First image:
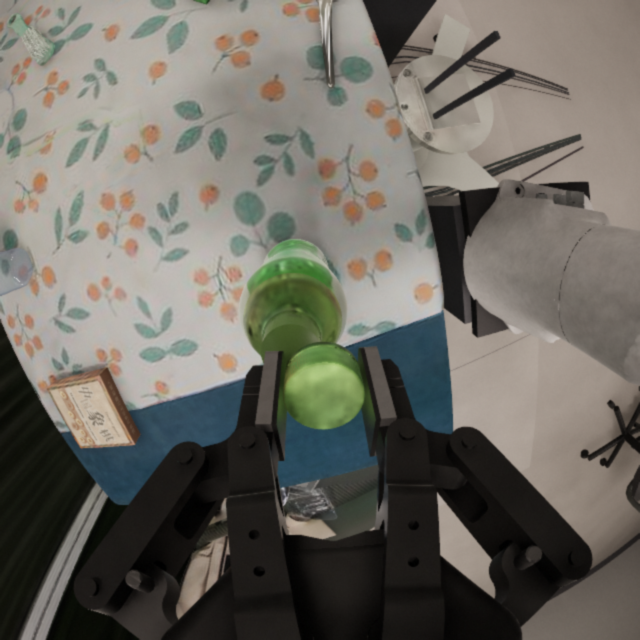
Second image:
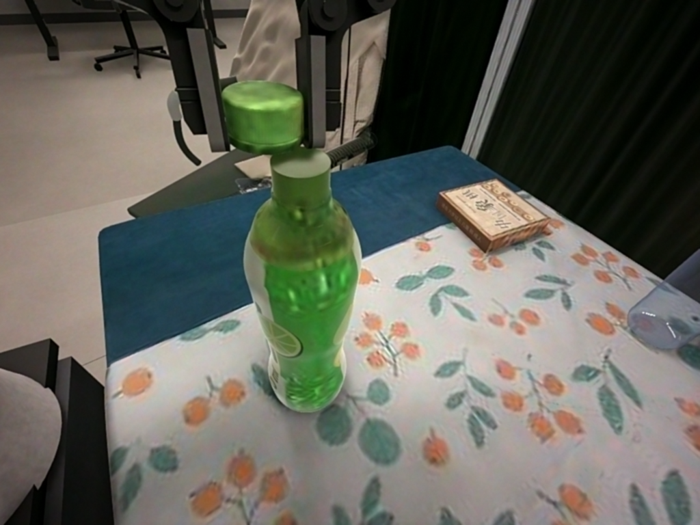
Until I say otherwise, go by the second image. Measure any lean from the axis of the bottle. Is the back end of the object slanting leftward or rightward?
It slants rightward.
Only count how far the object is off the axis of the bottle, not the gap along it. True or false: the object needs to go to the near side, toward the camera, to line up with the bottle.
True
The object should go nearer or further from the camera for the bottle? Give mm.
Nearer, 6 mm.
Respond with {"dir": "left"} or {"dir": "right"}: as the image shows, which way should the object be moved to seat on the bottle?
{"dir": "right"}
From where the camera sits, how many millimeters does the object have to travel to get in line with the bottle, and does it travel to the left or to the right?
13 mm, to the right
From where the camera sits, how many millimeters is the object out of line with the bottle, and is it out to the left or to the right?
13 mm, to the left
